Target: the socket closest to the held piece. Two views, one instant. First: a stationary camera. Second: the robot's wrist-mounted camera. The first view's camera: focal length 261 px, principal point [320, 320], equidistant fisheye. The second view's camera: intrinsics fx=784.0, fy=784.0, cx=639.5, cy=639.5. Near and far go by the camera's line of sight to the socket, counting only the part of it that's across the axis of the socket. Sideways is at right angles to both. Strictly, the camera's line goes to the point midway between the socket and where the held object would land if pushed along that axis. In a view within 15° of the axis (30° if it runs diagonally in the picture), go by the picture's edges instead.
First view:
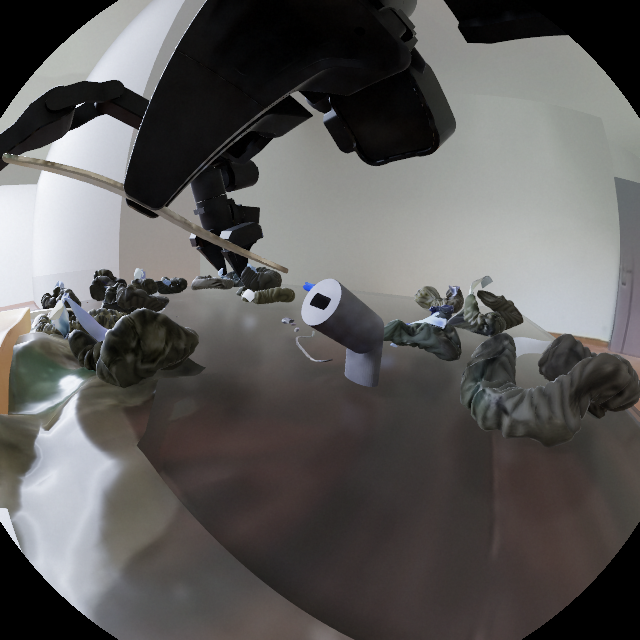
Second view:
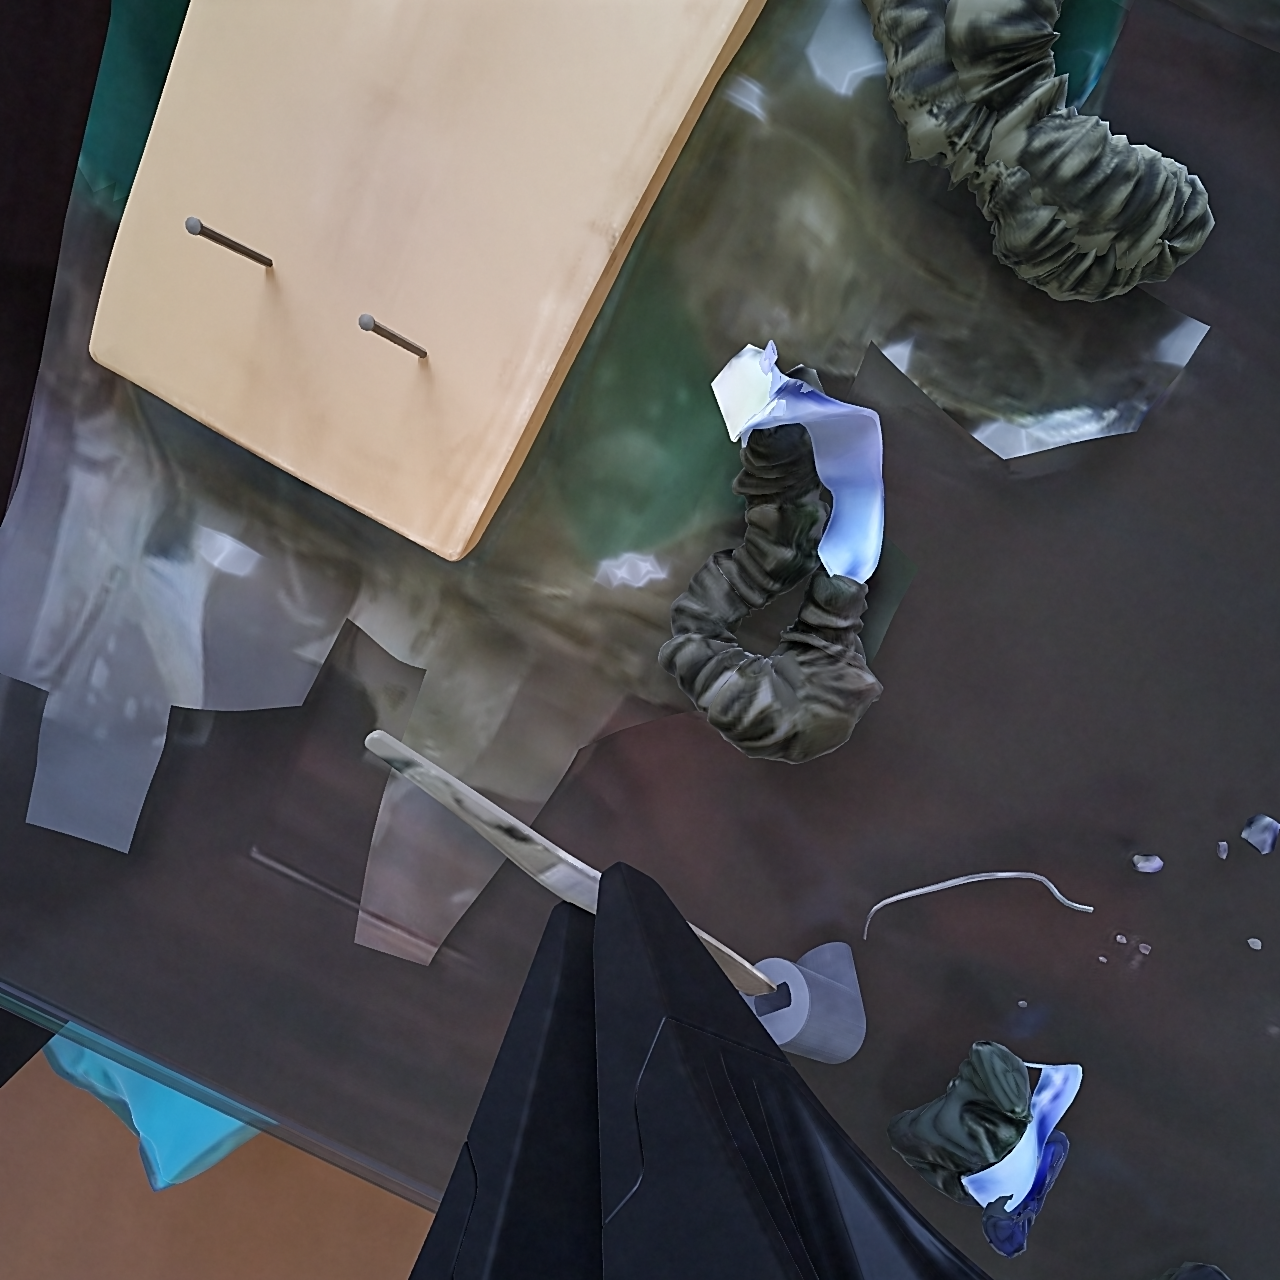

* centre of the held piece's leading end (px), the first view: [288, 271]
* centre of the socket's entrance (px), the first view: [320, 301]
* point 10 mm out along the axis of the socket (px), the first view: [298, 285]
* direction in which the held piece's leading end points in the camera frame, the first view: [0.72, 0.28, 0.64]
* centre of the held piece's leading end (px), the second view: [766, 992]
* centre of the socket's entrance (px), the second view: [772, 1000]
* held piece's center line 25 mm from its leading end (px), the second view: [690, 943]
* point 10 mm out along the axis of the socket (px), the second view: [747, 991]
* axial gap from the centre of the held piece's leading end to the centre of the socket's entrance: 12.5 mm
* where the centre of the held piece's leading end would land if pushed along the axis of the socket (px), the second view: [797, 1003]
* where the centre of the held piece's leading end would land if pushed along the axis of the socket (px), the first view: [315, 291]

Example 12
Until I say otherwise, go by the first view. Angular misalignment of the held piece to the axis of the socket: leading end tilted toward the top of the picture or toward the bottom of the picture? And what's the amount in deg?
up, 8°

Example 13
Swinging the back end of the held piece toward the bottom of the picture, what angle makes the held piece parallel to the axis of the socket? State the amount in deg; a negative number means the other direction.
-8

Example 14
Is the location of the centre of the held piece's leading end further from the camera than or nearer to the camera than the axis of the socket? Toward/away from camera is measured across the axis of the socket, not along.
further

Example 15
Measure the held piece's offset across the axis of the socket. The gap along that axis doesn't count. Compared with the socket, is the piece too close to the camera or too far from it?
Too far

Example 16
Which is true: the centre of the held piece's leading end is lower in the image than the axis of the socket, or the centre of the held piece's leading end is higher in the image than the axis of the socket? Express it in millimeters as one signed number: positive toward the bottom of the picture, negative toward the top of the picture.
-1.7

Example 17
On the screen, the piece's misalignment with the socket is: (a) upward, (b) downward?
(a) upward

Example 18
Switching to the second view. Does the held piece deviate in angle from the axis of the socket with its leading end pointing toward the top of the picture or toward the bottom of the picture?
down

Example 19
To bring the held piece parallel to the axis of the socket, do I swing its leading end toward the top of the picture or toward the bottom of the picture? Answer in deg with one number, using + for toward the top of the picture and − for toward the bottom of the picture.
7
